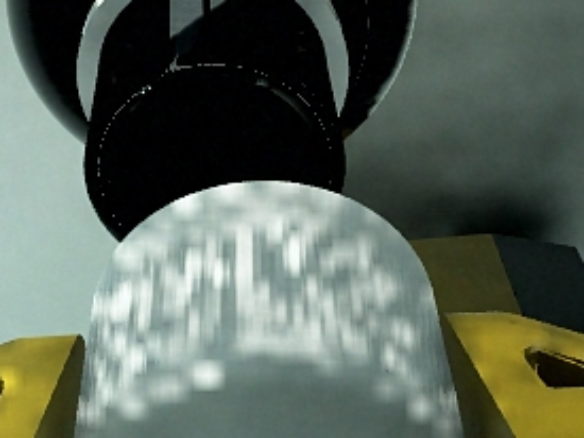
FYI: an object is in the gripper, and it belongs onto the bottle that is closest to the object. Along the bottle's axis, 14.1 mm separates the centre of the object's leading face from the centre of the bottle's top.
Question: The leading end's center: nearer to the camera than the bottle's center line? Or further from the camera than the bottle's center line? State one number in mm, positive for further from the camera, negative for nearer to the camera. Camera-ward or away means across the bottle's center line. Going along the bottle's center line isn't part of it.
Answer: 6
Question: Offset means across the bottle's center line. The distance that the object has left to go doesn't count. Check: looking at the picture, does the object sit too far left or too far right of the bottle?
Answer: Too far right
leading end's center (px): [263, 323]
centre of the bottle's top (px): [214, 169]
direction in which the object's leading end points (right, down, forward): [0.01, -0.44, 0.90]
